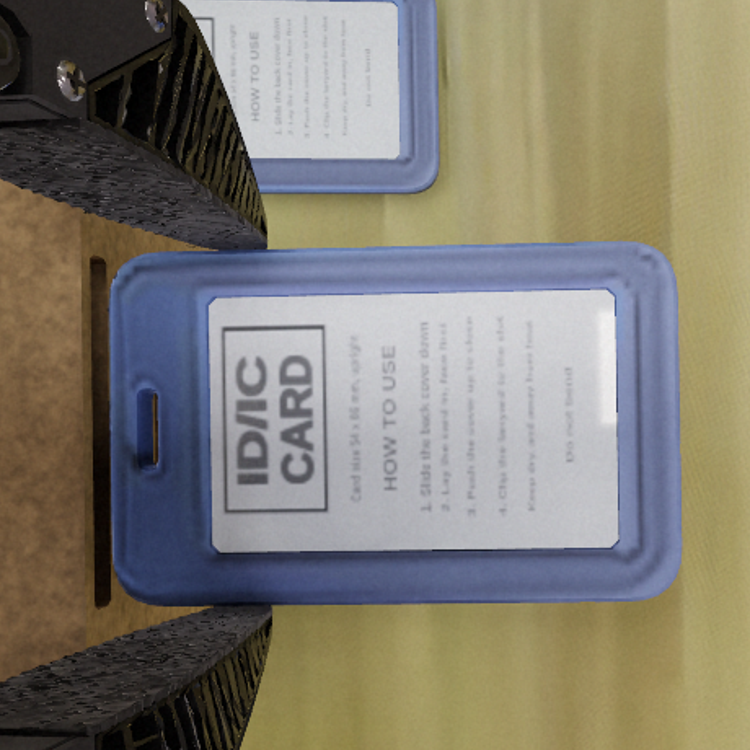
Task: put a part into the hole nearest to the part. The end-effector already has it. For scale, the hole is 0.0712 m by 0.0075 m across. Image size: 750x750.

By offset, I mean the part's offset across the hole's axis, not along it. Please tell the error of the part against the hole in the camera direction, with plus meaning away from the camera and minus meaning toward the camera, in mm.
-7 mm
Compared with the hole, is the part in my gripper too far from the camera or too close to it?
It's too close to the camera.
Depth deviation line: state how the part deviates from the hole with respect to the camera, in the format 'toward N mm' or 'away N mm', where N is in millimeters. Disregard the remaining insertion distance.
toward 7 mm
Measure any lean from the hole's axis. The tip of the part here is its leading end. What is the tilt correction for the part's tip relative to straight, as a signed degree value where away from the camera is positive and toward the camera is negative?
-7°
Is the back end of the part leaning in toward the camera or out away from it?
toward
